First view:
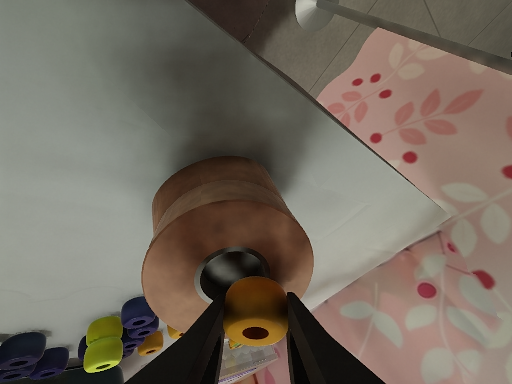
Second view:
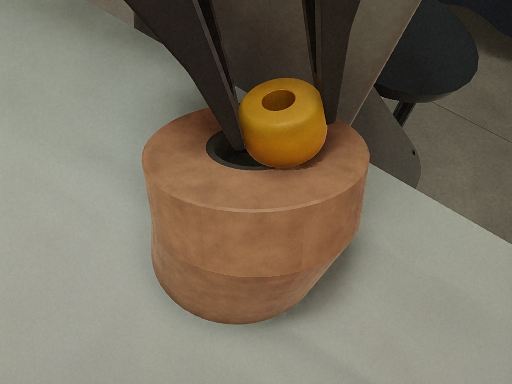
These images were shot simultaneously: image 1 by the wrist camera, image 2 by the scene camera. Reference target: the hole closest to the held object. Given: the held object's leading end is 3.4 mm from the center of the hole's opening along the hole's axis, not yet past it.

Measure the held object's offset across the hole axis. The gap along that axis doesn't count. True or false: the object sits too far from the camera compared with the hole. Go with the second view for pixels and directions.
False
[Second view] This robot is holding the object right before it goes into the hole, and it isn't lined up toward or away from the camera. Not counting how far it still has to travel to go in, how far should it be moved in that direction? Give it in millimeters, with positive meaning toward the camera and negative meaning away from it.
-5 mm
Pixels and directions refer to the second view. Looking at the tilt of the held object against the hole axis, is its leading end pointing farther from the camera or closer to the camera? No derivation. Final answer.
farther
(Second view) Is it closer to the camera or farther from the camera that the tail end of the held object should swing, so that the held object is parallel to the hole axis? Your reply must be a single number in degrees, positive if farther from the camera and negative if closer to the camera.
+14.5
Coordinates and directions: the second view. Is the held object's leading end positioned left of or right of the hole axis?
right
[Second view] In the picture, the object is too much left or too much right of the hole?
Too much right
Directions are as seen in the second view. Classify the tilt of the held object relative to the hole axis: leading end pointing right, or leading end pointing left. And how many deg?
right, 9.9°
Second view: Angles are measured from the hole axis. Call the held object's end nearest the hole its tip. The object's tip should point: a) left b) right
a
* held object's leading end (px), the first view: x=256, y=291
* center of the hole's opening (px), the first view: x=233, y=278
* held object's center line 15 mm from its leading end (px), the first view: x=255, y=324
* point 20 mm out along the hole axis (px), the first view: x=238, y=315
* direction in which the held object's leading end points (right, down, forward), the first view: [0.02, -0.57, 0.82]
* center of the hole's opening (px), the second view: x=255, y=145
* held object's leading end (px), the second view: x=286, y=143
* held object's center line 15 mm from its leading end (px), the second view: x=279, y=108
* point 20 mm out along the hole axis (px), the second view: x=254, y=91
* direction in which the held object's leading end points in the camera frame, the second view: [0.19, 0.66, 0.73]
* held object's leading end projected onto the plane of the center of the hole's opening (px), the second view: x=286, y=152
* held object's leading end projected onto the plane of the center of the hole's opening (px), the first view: x=255, y=286
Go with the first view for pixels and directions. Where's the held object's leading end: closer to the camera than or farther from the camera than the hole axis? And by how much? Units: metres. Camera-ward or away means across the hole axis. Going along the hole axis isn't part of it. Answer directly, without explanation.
farther, 0.007 m
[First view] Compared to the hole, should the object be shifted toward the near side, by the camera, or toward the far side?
Toward the near side, 7 mm.
